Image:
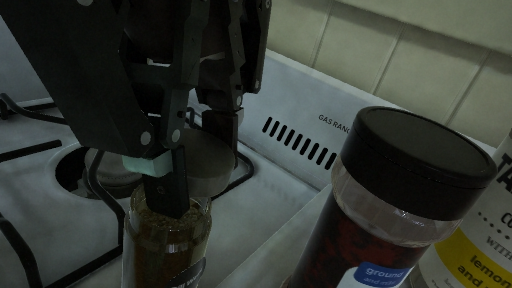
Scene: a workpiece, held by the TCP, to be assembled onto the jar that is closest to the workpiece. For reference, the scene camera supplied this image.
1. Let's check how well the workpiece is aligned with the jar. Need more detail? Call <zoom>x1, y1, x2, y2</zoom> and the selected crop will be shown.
<zoom>90, 110, 250, 270</zoom>
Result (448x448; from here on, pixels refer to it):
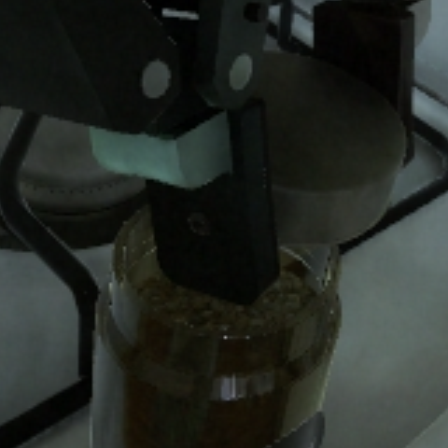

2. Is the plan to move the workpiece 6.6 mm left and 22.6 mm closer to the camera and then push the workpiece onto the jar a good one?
No. Swing the workpiece's tail end 4.0° left and 2.0° farther from the camera, pivoting on its bottom. Then make that move, and guide it straight on.
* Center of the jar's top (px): [231, 252]
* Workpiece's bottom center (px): [281, 167]
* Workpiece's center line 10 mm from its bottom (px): [291, 128]
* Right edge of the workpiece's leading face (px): [391, 188]
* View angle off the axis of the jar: 47.5°
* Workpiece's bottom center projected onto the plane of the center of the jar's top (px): [279, 179]
